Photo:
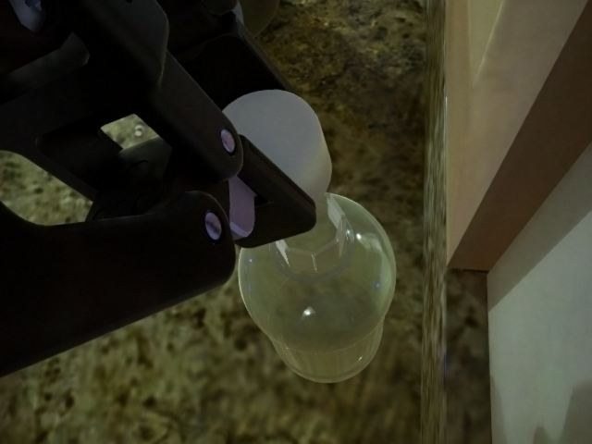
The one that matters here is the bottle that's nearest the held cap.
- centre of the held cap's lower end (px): x=279, y=173
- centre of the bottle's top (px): x=307, y=221
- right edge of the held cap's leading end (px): x=330, y=159
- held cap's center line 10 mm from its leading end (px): x=270, y=154
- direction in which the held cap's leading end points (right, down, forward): [0.19, 0.39, 0.90]
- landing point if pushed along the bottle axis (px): x=288, y=210
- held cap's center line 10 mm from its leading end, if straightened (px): x=274, y=153

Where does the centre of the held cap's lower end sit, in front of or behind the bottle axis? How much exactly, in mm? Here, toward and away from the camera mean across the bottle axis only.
4.8 mm behind

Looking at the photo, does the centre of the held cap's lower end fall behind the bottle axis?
yes

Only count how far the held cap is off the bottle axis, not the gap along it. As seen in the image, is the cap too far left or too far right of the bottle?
Too far left

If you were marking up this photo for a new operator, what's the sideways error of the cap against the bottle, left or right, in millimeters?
Left, 5.1 mm

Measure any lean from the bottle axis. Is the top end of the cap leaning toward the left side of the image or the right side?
Left side
